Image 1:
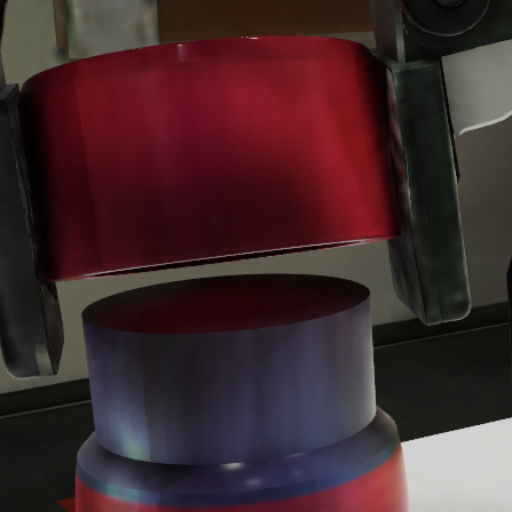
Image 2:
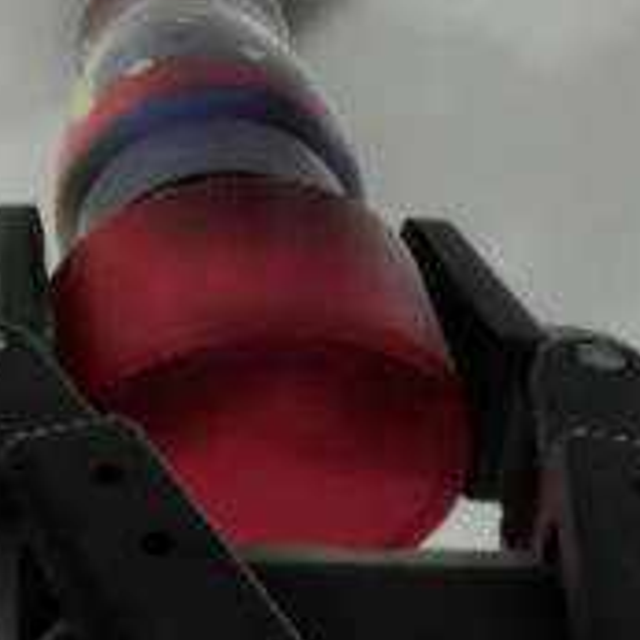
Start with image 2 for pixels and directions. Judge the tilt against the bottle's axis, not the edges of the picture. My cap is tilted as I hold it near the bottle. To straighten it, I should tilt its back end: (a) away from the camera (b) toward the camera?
b
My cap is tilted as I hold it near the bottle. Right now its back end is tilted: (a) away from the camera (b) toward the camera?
a
